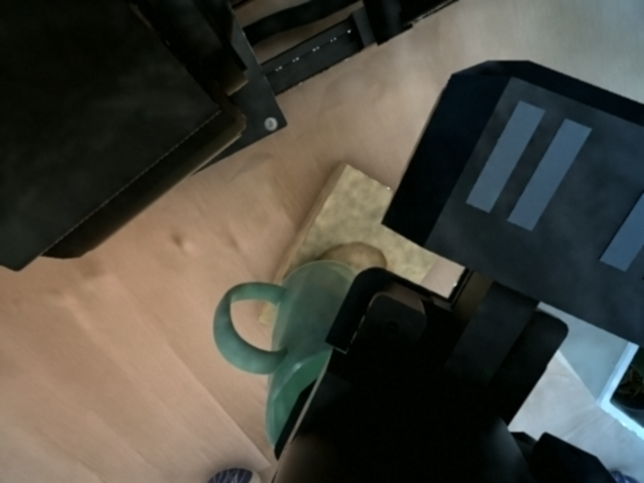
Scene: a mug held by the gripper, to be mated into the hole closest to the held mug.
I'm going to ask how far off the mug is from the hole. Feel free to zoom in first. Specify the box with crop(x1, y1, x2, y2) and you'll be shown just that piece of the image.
crop(170, 200, 430, 460)
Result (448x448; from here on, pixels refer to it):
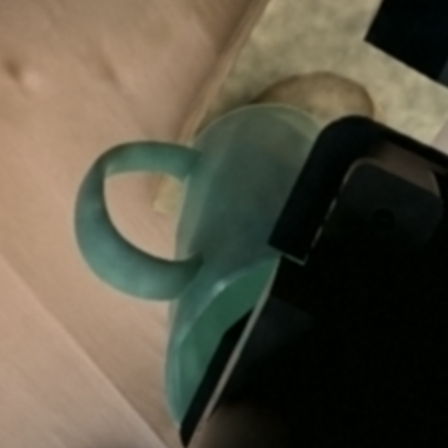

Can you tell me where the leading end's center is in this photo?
(261,174)

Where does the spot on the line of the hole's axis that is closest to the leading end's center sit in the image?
(315,156)

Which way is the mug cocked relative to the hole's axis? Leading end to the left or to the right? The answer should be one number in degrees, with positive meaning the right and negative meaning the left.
-0.7

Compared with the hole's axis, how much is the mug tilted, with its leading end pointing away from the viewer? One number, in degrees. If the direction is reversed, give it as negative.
-0.9

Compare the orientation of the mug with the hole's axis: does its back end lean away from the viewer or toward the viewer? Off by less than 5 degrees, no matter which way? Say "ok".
ok

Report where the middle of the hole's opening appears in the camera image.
(310,146)

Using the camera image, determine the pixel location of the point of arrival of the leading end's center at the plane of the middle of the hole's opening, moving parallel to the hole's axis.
(258,163)

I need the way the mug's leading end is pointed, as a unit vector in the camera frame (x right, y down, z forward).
[-0.16, -0.36, 0.92]

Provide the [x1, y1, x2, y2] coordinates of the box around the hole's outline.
[229, 71, 386, 214]

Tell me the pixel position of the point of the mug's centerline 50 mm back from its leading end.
(284,248)

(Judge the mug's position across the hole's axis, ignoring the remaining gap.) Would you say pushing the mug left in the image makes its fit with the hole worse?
Yes

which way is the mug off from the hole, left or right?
left

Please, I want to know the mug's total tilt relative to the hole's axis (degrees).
1.2 degrees
